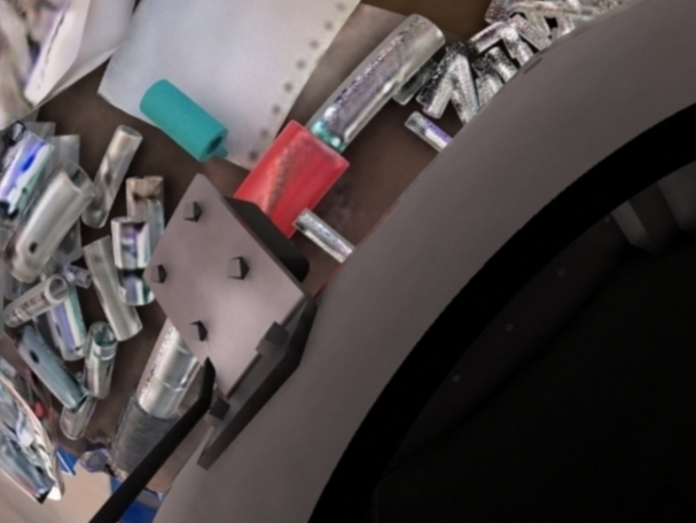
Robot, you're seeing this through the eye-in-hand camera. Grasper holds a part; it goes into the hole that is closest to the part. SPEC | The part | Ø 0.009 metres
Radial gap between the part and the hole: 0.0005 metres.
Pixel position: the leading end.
[299, 215]

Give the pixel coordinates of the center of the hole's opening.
[214, 145]

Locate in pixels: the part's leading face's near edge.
[299, 215]

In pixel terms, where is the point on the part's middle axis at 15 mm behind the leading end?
[326, 238]

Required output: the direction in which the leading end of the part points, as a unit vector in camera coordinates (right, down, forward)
[-0.73, -0.58, -0.35]

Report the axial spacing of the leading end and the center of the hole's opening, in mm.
48 mm

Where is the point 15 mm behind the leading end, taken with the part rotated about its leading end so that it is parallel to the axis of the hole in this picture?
[326, 238]

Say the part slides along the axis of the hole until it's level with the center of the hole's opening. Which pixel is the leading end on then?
[213, 144]

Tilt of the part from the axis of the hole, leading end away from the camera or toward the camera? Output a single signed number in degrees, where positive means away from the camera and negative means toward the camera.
-1
